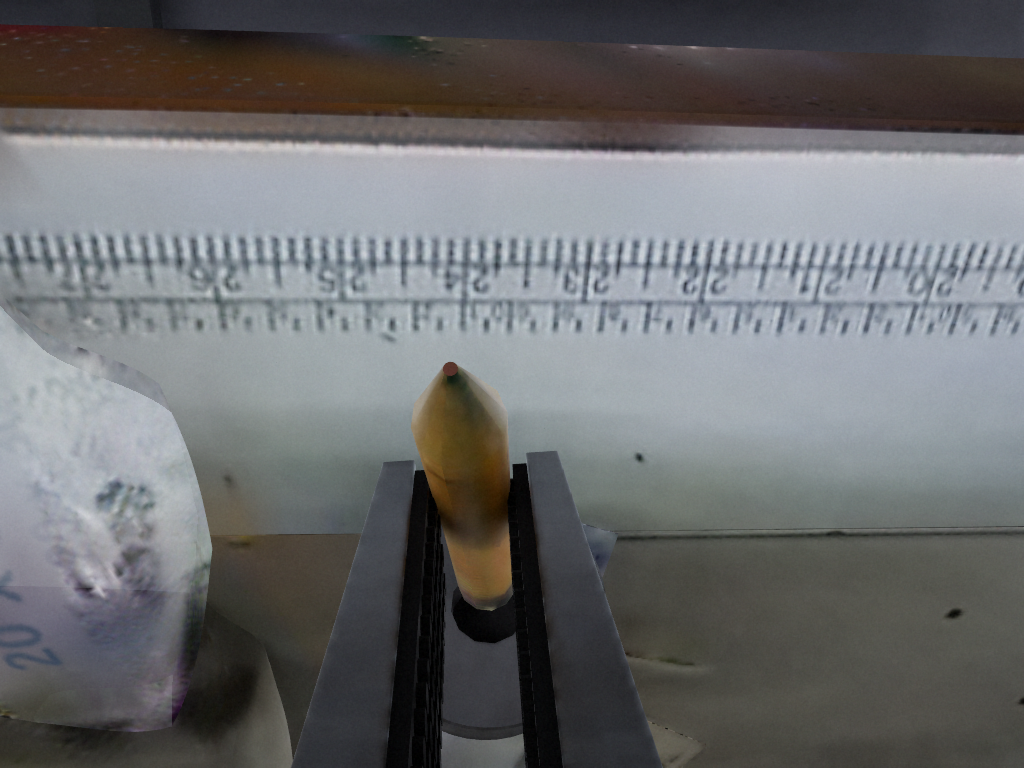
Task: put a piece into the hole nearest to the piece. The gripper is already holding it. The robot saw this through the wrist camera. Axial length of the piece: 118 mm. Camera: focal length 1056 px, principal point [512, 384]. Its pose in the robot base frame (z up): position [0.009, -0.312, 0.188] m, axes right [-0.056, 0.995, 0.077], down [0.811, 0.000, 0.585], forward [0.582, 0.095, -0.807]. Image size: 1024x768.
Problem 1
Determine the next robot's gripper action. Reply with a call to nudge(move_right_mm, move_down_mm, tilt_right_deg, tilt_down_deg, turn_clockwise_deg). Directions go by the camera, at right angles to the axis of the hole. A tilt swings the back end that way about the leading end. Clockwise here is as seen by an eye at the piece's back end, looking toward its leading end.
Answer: nudge(0.5, 2.4, 3, -4, 0)
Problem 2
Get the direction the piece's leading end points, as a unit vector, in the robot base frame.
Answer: [0.83, 0.10, -0.55]
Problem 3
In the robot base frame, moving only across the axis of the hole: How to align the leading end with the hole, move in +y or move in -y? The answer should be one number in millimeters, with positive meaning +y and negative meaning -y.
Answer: +0.4
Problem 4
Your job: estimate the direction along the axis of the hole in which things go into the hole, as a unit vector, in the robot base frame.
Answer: [0.86, 0.04, -0.50]
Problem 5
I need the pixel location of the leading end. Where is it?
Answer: [487, 582]
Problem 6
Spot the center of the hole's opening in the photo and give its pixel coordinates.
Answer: [488, 605]
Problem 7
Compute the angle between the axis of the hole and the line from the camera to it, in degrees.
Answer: 12.3
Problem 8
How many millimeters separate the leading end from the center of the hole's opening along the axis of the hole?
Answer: Unclear from nearly end-on: roughly 0 to 23 mm. A look from the side would settle it.
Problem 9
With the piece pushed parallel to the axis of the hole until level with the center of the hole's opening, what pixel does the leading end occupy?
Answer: [486, 593]
